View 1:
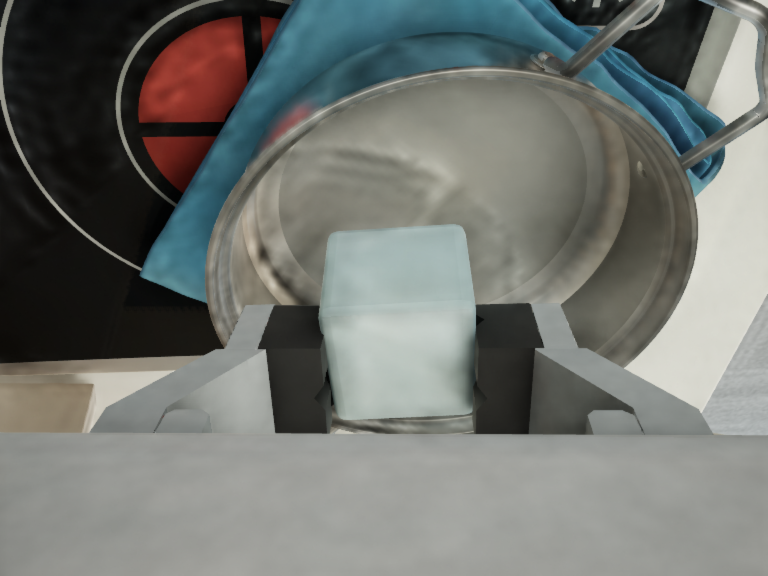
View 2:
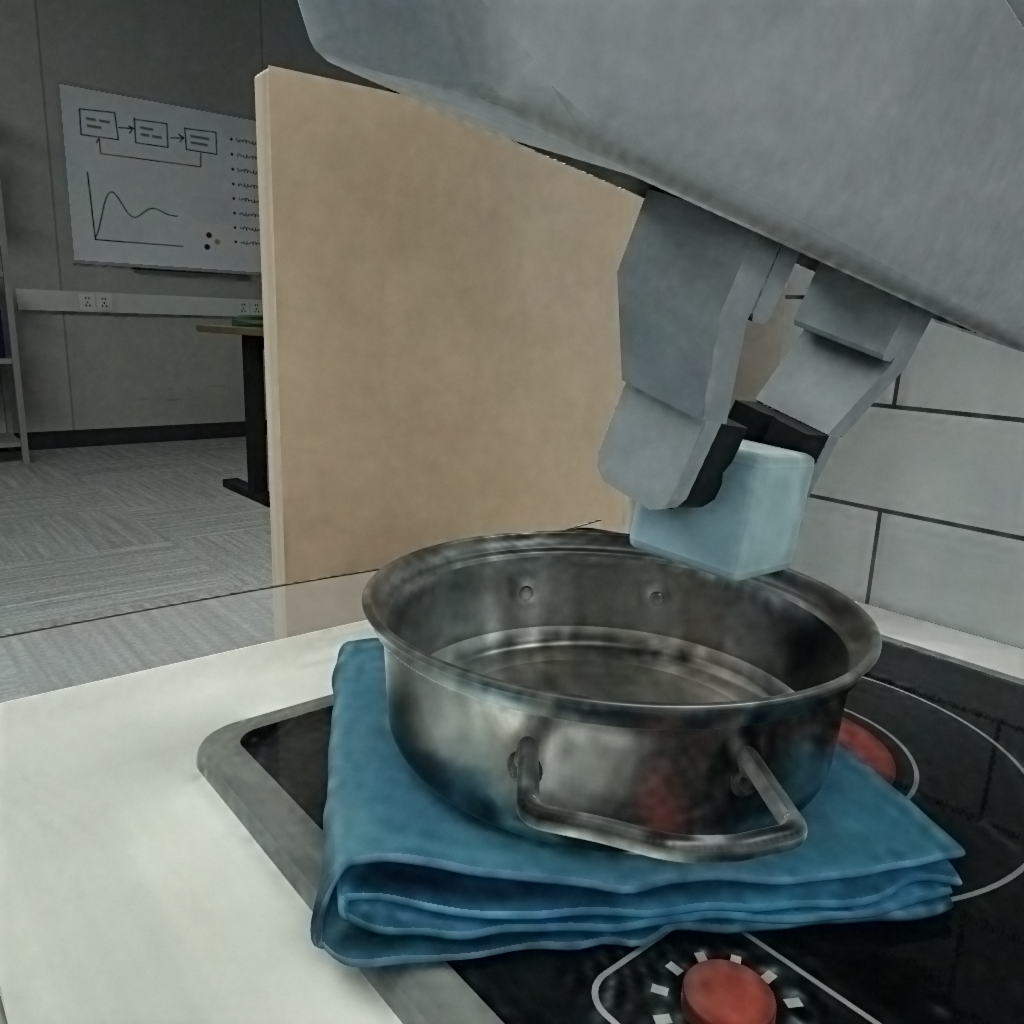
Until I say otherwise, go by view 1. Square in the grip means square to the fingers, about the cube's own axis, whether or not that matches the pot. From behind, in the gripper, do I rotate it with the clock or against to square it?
with

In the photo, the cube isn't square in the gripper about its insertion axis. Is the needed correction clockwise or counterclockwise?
Clockwise

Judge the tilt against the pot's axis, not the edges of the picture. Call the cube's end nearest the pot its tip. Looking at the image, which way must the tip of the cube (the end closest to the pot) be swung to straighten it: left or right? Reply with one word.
left

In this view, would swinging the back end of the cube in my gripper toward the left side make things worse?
Yes

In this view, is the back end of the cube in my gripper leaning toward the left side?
Yes

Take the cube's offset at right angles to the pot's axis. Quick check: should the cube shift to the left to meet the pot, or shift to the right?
It should shift to the right.

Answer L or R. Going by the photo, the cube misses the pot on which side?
L

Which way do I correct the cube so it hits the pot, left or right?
right

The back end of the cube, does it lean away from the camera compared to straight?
No

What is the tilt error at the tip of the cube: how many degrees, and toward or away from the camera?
5° away from the camera

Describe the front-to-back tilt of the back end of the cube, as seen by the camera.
Leaning toward the camera

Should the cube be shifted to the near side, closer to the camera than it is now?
No
